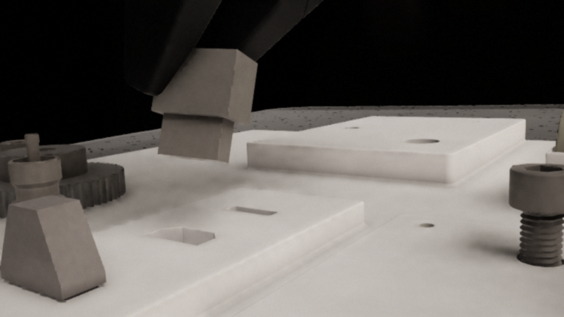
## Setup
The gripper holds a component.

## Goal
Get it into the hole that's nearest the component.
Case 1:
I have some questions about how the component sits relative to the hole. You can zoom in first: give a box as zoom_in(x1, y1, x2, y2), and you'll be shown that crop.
zoom_in(60, 0, 350, 290)
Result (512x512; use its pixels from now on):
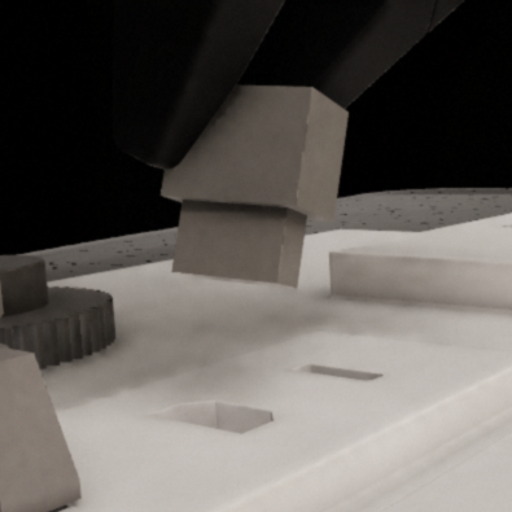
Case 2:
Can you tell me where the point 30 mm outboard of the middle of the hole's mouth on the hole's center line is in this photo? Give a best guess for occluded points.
(201, 209)
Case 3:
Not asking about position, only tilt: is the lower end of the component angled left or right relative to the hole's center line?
Left
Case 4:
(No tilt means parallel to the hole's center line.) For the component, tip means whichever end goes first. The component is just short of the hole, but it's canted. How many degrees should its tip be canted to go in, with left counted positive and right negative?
-11.8°
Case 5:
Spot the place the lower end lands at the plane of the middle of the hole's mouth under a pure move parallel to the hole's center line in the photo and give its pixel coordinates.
(246, 420)
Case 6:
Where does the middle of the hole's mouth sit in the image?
(216, 414)
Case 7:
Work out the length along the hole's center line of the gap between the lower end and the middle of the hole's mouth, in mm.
20.1 mm
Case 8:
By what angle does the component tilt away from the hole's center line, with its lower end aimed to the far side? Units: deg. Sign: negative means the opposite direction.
-11.5
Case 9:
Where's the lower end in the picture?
(237, 280)
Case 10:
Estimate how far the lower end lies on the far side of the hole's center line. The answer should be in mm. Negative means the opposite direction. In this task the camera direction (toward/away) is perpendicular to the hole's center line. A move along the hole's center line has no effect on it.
-4.5
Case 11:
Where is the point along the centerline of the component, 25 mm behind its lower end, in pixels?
(263, 105)
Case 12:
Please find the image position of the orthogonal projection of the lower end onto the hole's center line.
(206, 278)
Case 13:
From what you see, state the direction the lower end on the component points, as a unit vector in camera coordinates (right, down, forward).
[-0.13, 0.99, -0.07]
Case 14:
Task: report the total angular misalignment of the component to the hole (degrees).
16.4°
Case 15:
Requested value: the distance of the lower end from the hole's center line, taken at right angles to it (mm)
6.2 mm
